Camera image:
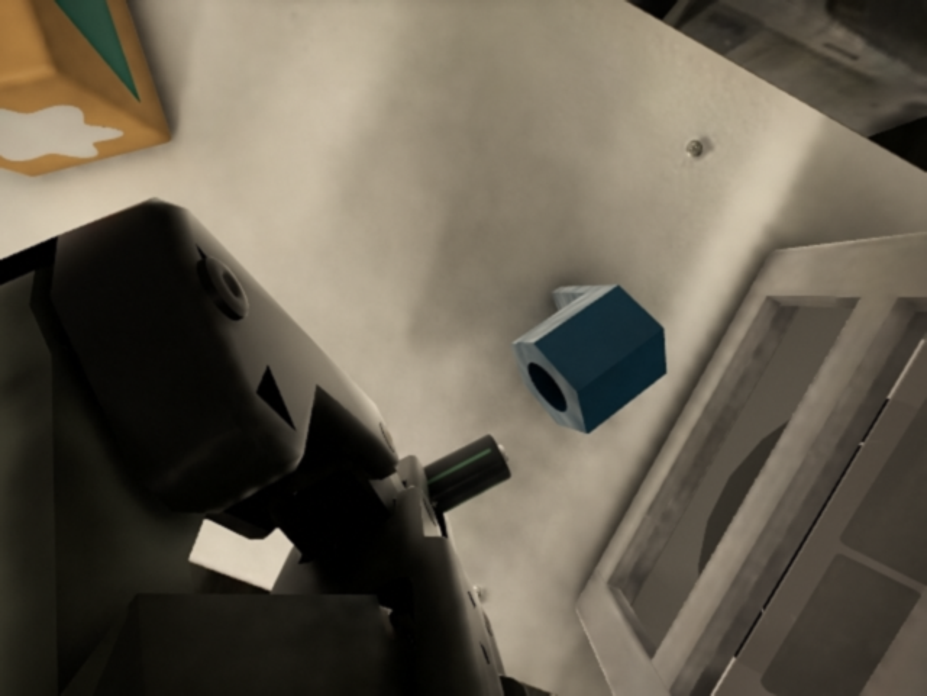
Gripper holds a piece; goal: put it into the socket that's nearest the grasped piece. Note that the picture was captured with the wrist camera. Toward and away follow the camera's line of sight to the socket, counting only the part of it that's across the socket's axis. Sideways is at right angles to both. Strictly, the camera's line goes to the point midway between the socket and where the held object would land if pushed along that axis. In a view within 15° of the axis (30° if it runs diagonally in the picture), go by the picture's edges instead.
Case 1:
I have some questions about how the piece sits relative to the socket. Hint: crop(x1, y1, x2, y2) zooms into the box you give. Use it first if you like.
crop(370, 300, 630, 560)
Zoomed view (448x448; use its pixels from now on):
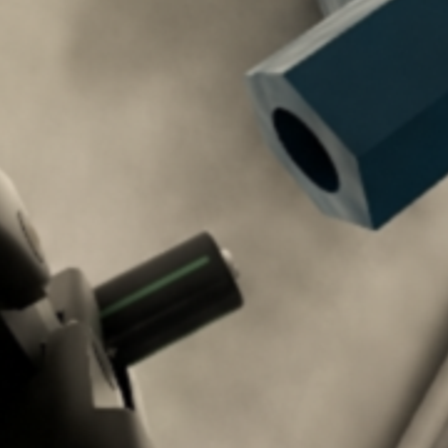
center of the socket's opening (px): (304, 150)
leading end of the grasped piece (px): (233, 262)
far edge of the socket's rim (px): (292, 161)
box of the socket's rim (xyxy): [272, 107, 339, 193]
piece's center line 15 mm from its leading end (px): (153, 303)
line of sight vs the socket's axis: 71°
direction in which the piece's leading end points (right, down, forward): [0.90, -0.44, 0.07]
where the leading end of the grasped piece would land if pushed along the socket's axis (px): (332, 188)
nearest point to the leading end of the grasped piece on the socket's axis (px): (205, 222)

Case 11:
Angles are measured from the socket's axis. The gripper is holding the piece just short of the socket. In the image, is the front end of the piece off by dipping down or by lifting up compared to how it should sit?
down

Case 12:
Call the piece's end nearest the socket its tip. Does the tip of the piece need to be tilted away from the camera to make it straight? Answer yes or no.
yes

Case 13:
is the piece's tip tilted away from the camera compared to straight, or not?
no
